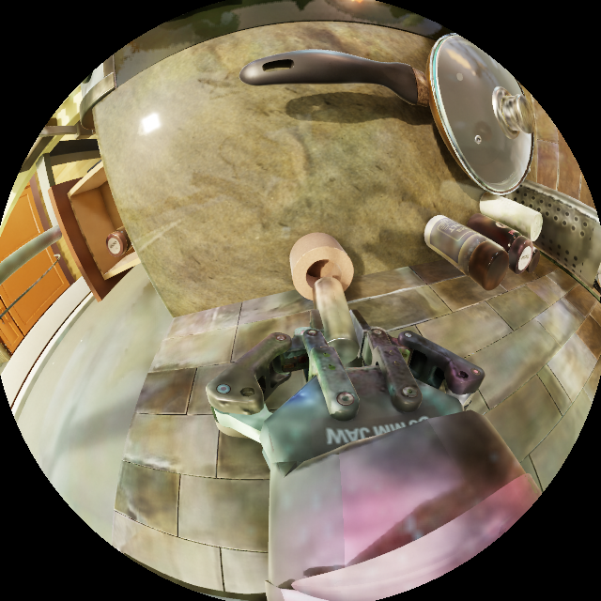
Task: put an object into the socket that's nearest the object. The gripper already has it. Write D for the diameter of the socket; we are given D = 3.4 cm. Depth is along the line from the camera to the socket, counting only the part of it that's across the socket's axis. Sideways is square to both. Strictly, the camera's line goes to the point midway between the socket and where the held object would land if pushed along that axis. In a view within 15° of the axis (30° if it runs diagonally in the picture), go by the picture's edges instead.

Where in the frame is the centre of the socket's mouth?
(323, 276)
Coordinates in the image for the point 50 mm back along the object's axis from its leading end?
(334, 325)
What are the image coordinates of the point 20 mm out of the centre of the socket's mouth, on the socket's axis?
(328, 287)
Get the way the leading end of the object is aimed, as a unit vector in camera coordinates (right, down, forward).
[-0.01, -0.59, 0.81]
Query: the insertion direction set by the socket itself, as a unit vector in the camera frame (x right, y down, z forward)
[-0.10, -0.58, 0.81]
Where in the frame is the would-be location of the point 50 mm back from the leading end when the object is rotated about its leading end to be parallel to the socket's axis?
(340, 324)
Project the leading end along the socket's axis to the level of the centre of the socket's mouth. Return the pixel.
(326, 288)
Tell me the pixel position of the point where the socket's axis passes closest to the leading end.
(324, 276)
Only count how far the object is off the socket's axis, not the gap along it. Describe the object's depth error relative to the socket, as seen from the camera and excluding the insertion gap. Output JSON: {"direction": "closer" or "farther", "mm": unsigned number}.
{"direction": "farther", "mm": 14.4}
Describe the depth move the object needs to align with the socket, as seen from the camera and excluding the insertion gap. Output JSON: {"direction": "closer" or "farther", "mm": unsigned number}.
{"direction": "closer", "mm": 14.4}
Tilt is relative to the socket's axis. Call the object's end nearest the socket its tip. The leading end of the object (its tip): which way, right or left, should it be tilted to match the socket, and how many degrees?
Left, 5°
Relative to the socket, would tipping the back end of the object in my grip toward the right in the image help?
Yes
